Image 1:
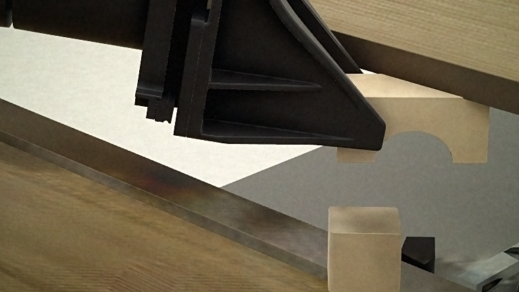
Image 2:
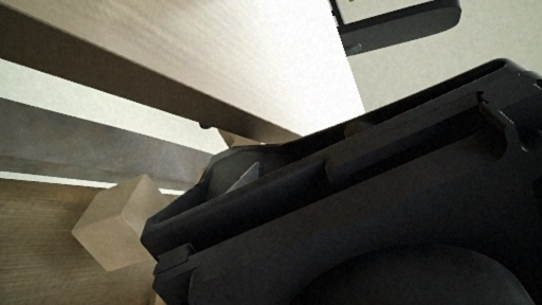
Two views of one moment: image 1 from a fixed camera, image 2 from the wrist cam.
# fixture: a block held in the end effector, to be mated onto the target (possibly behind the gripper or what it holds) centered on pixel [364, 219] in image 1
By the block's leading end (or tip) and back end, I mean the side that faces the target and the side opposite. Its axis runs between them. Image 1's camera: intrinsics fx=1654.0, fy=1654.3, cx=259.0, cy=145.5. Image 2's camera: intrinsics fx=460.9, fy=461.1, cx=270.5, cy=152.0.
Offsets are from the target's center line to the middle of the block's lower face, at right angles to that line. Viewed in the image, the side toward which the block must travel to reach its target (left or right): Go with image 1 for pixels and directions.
Left

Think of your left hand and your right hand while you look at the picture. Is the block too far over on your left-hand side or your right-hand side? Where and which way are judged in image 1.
It's too far over on the right-hand side.

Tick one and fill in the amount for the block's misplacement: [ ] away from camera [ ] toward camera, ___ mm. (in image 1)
Toward camera, 1.7 mm
